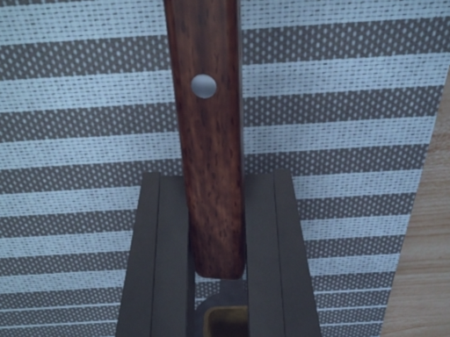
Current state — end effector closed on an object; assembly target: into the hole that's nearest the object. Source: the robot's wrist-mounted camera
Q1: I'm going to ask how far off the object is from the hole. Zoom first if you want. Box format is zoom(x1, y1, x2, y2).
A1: zoom(60, 57, 340, 337)
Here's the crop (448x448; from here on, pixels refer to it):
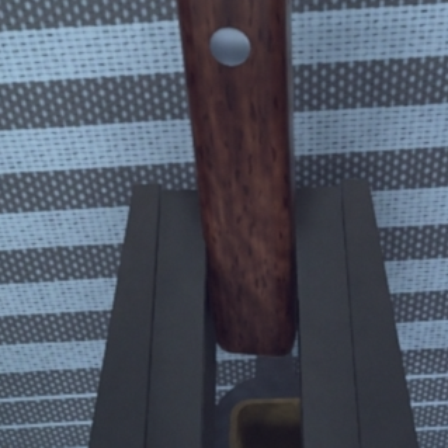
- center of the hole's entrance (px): [275, 427]
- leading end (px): [257, 341]
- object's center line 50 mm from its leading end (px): [242, 111]
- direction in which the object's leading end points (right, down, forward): [0.04, 0.81, 0.59]
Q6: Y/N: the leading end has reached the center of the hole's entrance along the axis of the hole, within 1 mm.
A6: no
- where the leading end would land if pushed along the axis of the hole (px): [264, 427]
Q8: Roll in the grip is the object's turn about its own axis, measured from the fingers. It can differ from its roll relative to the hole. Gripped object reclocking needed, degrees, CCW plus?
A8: +7.6°
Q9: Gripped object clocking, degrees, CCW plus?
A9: -7.6°
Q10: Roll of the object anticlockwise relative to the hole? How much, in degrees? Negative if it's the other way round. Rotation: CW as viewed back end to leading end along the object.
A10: -7.5
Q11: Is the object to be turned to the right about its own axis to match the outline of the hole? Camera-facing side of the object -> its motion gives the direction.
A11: yes
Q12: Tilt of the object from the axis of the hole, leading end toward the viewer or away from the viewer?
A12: away
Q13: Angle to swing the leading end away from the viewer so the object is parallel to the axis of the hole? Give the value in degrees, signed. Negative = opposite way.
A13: -2.5
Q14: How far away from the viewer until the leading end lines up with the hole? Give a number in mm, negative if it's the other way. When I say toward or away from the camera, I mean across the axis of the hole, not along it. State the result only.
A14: -0.2
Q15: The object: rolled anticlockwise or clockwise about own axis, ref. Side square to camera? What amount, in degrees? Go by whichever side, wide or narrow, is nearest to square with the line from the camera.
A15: clockwise, 11.2°
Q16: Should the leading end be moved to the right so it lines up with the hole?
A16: yes
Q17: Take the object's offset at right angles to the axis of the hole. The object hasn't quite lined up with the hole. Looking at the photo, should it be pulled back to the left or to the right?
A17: It should be pulled back to the right.
